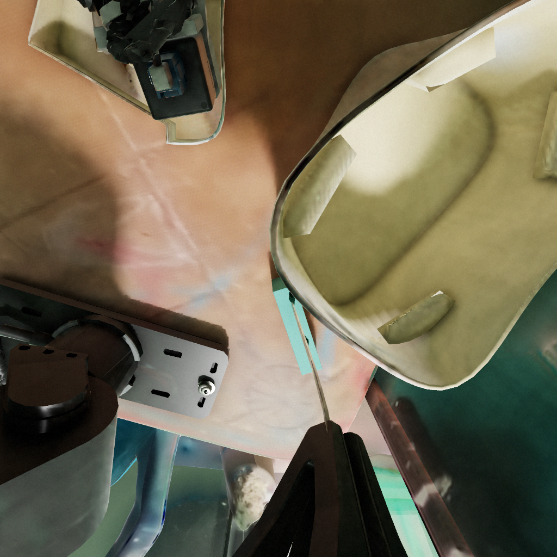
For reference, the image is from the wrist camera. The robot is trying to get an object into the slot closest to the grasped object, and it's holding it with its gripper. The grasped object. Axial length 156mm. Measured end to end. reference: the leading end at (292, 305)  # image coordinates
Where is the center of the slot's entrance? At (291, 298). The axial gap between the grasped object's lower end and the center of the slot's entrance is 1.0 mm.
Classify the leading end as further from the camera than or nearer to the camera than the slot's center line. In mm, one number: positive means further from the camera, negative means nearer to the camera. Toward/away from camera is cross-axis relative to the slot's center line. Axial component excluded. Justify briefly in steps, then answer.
Leading end at (292, 305), slot at (291, 298)
Gap along the axis ≈ 1.0 mm
Pushed straight in, it lands at (292, 304)
Its miss has a component of 6.1 px further from the camera
Scale that way ≈ 1.24 px/mm
Offset = 6.1 / 1.24 = 4.9 mm
Answer: 4.9
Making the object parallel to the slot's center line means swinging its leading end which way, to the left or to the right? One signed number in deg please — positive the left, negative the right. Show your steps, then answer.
Leading end at (292, 305)
50 mm back along its center line: (300, 333)
If it were straight, that would be at (300, 334)
The difference has a component of 1.1 px to the right
At about 1.64 px/mm, that's 1.1 / 1.64 = 0.7 mm
Its tail end leans asin(0.7 / 50) = 1° that way, so its leading end points to the left
Answer: -1
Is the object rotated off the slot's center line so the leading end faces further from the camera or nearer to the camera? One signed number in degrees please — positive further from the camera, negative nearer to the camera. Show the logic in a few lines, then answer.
If it were straight, the object would be seen about 22° from end-on
It's seen about 21° from end-on
Its tail end leans 22 - 21 = 1° nearer to the camera, so its leading end points further from the camera
Answer: 1
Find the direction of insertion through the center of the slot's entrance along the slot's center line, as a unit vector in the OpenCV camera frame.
[-0.05, -0.29, 0.96]
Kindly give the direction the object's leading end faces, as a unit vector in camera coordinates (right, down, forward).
[-0.06, -0.26, 0.96]
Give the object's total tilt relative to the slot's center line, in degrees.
1
